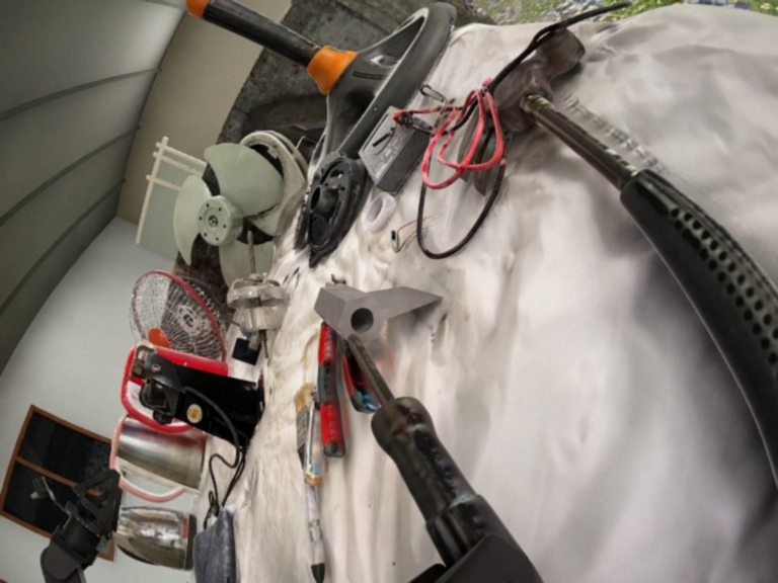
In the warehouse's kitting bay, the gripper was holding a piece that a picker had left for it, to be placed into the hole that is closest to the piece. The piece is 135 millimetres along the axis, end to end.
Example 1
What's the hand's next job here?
Tilt the piece's rear end 20.3° toward the top of the picture, pivoting on its leading end. Shift the piece 8.3 mm right and 4.8 mm toward the top of the picture. Then guide it straight in.
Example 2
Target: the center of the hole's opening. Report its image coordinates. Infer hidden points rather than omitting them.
(362, 320)
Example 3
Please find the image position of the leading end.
(350, 334)
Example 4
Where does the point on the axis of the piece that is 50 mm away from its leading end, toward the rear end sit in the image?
(394, 414)
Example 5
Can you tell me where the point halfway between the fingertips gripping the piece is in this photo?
(478, 563)
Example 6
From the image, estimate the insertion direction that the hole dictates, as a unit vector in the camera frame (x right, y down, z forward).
[-0.45, -0.15, 0.88]
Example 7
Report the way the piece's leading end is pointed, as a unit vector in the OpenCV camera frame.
[-0.40, -0.49, 0.78]
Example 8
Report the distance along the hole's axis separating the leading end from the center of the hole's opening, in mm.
5.1 mm
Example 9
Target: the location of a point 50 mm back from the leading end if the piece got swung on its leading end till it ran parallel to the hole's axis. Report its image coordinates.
(402, 373)
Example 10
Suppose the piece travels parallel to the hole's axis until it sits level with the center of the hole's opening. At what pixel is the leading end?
(346, 332)
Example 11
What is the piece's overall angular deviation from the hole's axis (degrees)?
20.4°
